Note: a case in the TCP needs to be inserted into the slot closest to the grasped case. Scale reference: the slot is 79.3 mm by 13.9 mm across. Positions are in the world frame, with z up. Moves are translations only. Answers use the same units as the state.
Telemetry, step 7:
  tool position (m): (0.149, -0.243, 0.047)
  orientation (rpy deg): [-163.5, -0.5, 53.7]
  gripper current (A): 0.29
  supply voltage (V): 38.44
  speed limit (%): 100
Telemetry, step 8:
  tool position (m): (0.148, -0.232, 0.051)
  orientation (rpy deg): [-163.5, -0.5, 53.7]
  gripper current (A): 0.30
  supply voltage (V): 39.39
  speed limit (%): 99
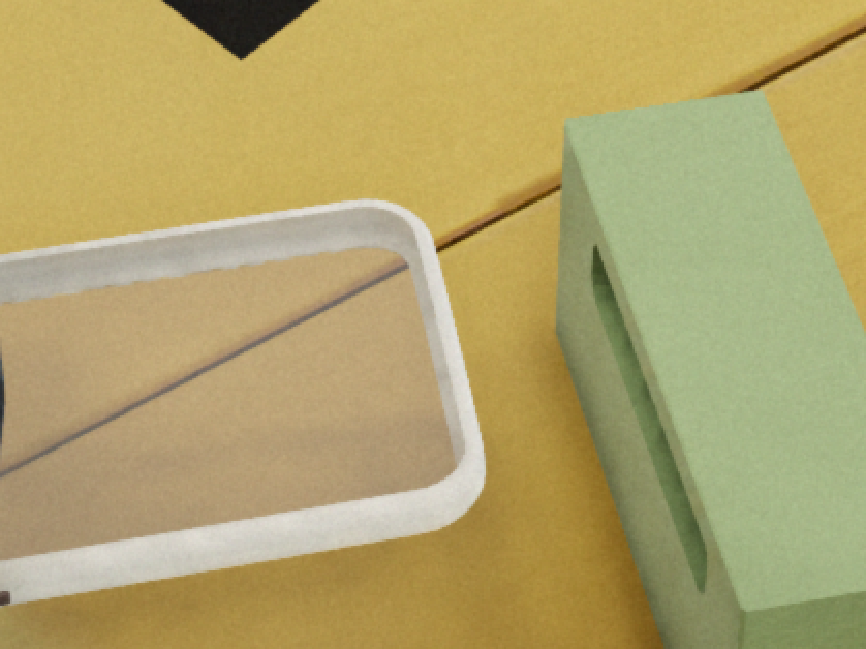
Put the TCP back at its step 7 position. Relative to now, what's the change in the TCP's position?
(0.001, -0.011, -0.004)
